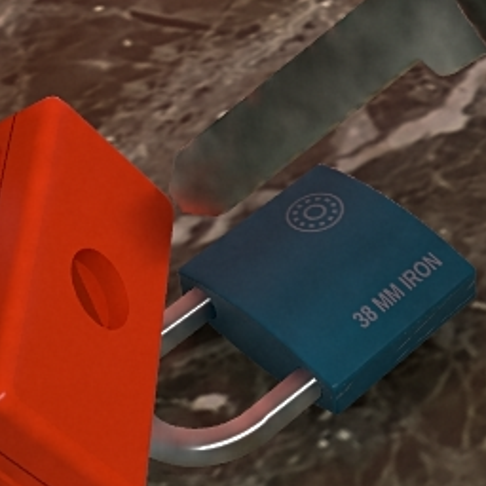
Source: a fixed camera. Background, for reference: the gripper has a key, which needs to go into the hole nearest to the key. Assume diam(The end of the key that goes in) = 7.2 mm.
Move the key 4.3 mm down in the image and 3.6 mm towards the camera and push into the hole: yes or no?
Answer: No. Swing the key's rear end 11.2° down in the image and 2.7° away from the camera, pivoting on its leading end. Then make that move, and slide it straight in.
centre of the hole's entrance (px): (100, 288)
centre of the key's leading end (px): (180, 200)
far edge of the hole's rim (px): (121, 278)
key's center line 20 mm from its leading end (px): (329, 80)
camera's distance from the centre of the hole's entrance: 17.8 cm
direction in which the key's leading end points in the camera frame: [-0.75, 0.56, 0.35]
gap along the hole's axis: 9.8 mm
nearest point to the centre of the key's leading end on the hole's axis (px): (183, 249)
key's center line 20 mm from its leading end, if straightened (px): (355, 115)
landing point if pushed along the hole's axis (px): (98, 239)
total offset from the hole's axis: 5.6 mm
